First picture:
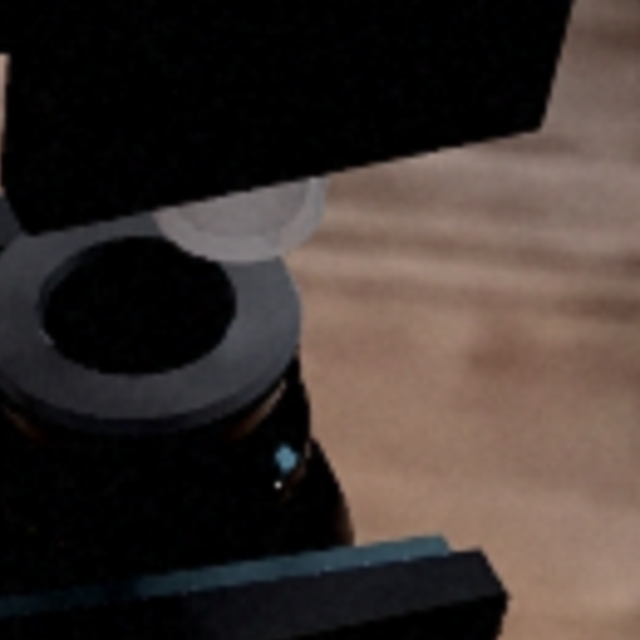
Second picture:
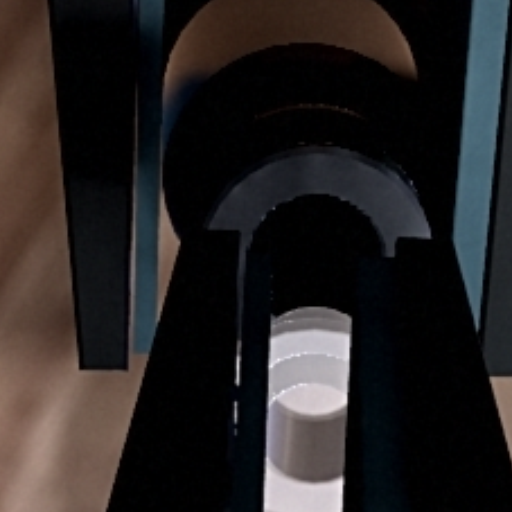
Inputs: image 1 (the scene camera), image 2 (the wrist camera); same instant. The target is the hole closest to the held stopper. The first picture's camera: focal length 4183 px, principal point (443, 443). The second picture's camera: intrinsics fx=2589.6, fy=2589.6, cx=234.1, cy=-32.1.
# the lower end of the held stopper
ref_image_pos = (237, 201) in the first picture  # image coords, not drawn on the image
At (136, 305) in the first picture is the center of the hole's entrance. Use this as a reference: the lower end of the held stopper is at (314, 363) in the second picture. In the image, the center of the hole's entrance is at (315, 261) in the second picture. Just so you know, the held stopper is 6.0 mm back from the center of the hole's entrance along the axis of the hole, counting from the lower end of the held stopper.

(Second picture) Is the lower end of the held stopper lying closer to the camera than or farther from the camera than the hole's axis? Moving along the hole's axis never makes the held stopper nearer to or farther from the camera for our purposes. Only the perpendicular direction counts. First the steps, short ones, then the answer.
The second picture: leading end at (314, 363), hole at (315, 261)
The first picture: leading end at (237, 201), hole at (136, 305)
Let g be the gap along the axis, d the offset away from the second picture's camera, and s the offset to the right in the second picture
s ≈ -1.2 mm
In the second picture it looks 8.0 mm out along the axis: 0.37 g + 0.93 d + 0.01 s = 8.0
In the first picture it looks 5.6 mm out along the axis: 0.72 g + 0.33 d + 0.61 s = 5.6
Solving: g = 5.9 mm, d = 6.3 mm
Answer: farther

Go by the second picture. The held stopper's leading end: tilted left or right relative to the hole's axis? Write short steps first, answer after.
Leading end at (314, 363)
10 mm back along its center line: (314, 419)
If it were straight, that would be at (321, 417)
The difference has a component of 7.5 px left
At about 13.22 px/mm, that's 7.5 / 13.22 = 0.6 mm
Its rear end leans asin(0.6 / 10) = 3° that way, so its leading end points right
Answer: right

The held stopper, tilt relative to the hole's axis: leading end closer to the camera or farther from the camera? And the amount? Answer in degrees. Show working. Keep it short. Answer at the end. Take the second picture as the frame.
If it were straight, the held stopper would be seen about 24° from end-on
It's seen about 25° from end-on
Its rear end leans 25 - 24 = 1° farther from the camera, so its leading end points closer to the camera
Answer: closer, 1°

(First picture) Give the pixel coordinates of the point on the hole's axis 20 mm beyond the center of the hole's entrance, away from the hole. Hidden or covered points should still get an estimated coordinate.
(122, 41)

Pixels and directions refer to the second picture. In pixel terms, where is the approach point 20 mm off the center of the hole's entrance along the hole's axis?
(330, 361)

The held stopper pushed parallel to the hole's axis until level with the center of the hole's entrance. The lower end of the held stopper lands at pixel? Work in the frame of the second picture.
(310, 333)

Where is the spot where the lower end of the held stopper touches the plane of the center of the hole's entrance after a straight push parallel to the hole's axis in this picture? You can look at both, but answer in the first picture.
(239, 278)
